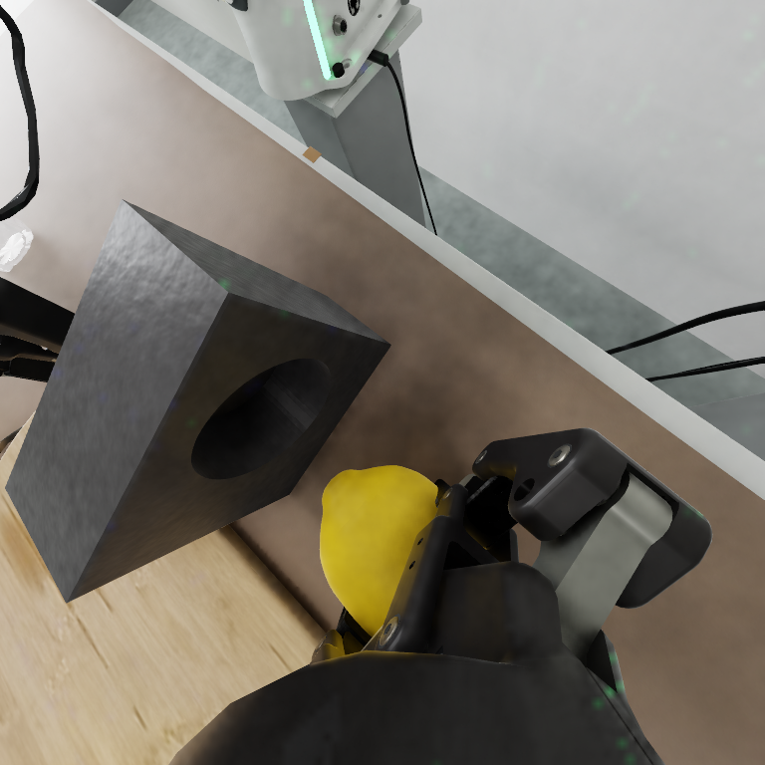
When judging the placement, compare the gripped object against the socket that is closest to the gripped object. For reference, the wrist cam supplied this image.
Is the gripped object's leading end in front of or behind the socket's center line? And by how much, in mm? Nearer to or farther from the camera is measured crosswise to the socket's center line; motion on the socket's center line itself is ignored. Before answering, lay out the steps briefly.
Leading end at (331, 479), socket at (272, 421)
Gap along the axis ≈ 30.4 mm
Pushed straight in, it lands at (289, 436)
Its miss has a component of 22.6 px away from the viewer
Scale that way ≈ 0.93 px/mm
Offset = 22.6 / 0.93 = 24.3 mm
Answer: Behind, 24.3 mm

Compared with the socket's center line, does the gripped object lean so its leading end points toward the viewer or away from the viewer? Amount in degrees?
Toward, 10 deg
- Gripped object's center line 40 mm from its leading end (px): (393, 543)
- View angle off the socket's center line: 63 deg
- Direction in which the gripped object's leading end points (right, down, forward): [-0.72, -0.67, 0.15]
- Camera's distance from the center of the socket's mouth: 14.6 cm
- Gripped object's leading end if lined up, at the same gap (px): (320, 470)
